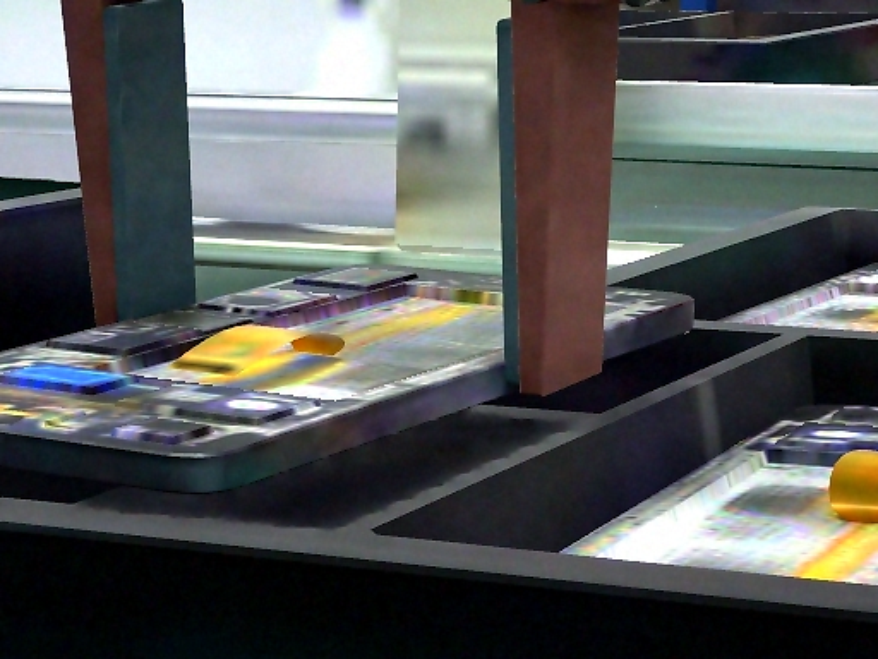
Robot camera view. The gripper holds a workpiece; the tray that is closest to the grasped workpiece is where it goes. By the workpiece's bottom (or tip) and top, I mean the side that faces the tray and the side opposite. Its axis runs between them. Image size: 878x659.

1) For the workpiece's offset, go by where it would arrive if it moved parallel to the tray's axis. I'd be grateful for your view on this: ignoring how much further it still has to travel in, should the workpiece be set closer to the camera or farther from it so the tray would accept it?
farther
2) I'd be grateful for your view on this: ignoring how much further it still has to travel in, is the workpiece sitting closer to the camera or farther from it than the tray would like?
closer
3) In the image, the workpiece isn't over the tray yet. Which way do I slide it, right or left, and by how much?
Right, 8.8 mm
